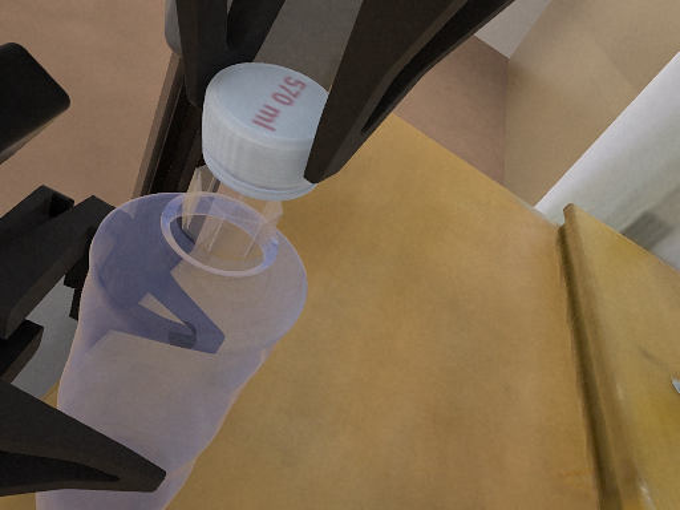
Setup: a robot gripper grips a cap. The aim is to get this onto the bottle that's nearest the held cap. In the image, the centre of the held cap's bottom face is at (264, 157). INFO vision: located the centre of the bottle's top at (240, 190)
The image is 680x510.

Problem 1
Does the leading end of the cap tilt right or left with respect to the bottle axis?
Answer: right
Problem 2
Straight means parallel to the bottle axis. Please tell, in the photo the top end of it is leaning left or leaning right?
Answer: left
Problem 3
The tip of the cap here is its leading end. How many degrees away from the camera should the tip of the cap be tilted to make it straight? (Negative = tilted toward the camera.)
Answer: -10°
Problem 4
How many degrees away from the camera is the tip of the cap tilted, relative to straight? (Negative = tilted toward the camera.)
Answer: 10°
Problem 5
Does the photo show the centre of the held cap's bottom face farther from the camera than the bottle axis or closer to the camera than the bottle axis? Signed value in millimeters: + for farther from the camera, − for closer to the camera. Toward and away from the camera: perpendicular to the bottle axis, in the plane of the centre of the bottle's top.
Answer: -4.3
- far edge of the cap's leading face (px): (277, 123)
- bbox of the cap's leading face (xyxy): [202, 118, 321, 202]
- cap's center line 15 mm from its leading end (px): (275, 112)
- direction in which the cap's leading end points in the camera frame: [-0.29, 0.60, 0.75]
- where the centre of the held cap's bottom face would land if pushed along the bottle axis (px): (243, 201)
